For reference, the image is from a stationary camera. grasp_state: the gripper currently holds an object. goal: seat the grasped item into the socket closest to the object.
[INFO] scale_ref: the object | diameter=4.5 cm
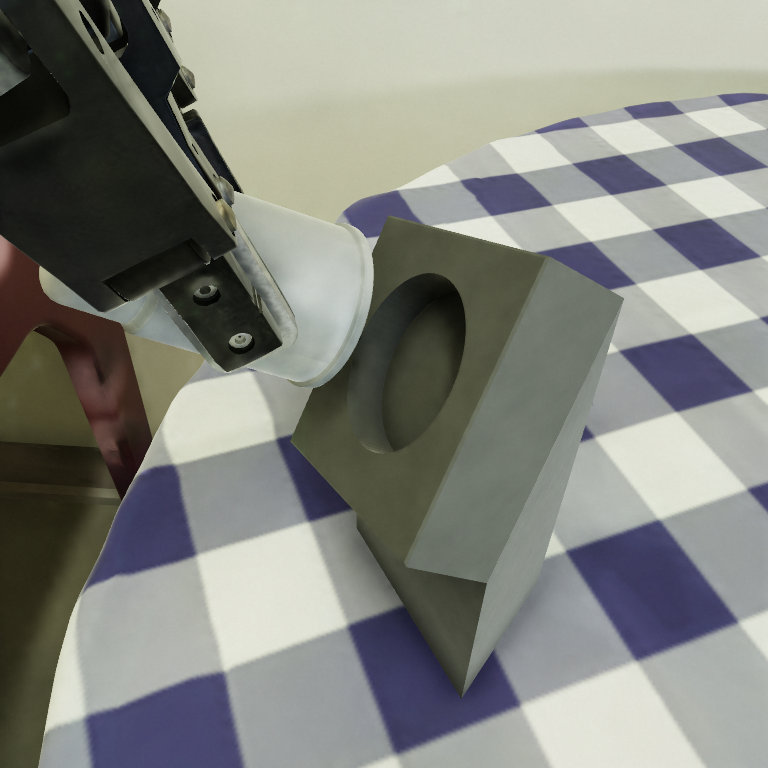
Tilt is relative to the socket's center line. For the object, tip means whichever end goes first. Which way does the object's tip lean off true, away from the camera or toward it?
Away

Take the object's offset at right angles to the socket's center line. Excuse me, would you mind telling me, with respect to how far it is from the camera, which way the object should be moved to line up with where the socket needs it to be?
Nearer the camera

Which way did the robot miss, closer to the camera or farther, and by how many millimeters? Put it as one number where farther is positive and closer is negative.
+20.3 mm

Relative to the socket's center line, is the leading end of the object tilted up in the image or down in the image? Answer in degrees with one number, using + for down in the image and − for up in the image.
-4

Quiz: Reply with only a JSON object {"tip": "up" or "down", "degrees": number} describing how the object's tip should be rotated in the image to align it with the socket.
{"tip": "down", "degrees": 4}
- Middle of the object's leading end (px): (324,306)
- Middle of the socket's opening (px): (401,361)
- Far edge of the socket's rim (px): (358,343)
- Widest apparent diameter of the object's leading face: 169 px
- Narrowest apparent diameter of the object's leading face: 81 px
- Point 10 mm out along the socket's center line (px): (369,349)
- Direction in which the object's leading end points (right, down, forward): [0.80, 0.20, 0.57]
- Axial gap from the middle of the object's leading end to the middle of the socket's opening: 16.1 mm
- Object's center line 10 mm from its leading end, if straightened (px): (292,293)
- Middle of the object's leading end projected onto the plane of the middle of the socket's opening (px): (372,326)
